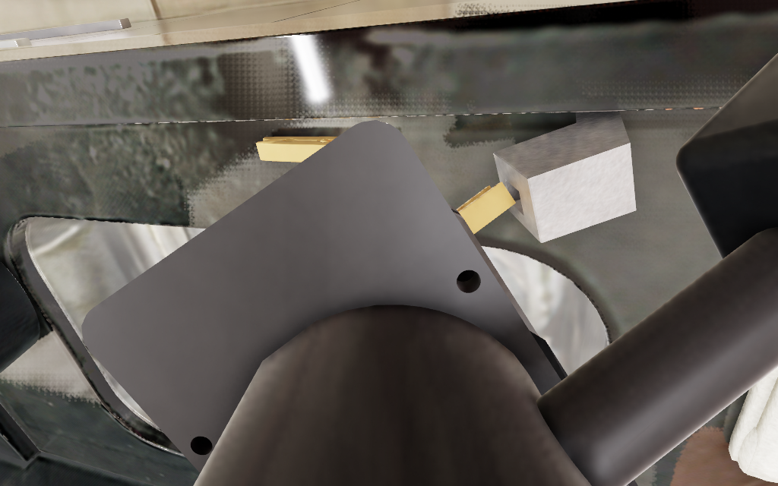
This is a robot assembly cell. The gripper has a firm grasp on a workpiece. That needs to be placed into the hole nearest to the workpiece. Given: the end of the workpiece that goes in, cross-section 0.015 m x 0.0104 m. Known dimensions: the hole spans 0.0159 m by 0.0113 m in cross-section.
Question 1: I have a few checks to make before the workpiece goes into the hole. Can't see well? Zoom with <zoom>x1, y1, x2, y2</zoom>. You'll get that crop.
<zoom>430, 150, 530, 250</zoom>
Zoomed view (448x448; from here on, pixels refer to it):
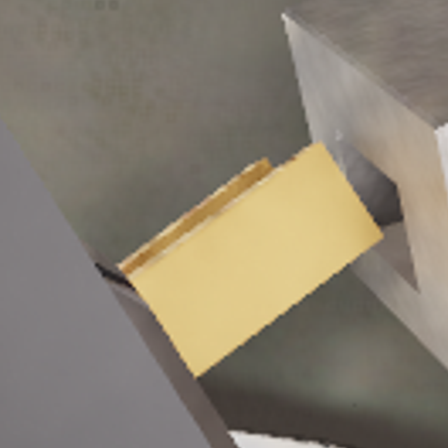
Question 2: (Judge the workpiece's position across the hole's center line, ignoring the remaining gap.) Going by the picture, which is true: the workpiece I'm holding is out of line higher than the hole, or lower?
higher
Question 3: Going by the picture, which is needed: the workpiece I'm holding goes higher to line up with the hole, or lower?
lower
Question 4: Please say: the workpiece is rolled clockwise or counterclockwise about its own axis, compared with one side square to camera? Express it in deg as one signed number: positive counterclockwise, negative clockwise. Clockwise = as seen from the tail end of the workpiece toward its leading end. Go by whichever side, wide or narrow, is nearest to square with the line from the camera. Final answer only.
-9.6
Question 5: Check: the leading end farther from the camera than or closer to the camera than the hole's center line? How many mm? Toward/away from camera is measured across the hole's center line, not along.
0.4 mm farther
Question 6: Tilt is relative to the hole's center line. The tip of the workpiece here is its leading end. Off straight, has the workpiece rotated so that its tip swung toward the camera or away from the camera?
Away from the camera
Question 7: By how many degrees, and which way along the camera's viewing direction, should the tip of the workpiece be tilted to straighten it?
10.5° toward the camera
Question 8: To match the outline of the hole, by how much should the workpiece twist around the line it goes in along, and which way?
Clockwise, 20.3°.
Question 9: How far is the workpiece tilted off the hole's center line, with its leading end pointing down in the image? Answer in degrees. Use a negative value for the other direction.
-16.7
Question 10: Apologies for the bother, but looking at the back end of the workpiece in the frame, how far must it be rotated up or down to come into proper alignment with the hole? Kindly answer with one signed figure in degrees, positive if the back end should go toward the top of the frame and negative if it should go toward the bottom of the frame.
+16.7°
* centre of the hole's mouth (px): (377, 211)
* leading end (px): (318, 197)
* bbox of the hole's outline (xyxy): [336, 131, 420, 295]
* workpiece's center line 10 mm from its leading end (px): (236, 259)
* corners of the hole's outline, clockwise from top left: (336, 131), (396, 184), (420, 295), (359, 235)
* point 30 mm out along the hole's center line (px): (74, 318)
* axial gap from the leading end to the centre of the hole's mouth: 4.7 mm
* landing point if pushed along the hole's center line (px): (365, 180)
